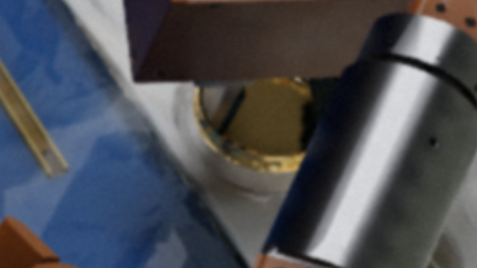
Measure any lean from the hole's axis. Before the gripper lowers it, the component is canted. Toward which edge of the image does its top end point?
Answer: Left
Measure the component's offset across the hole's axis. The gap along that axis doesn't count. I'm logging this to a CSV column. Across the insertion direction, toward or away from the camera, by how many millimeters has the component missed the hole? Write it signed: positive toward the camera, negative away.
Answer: 10.4
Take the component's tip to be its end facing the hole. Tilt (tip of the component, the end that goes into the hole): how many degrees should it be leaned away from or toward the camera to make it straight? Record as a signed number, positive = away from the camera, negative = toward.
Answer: 3°
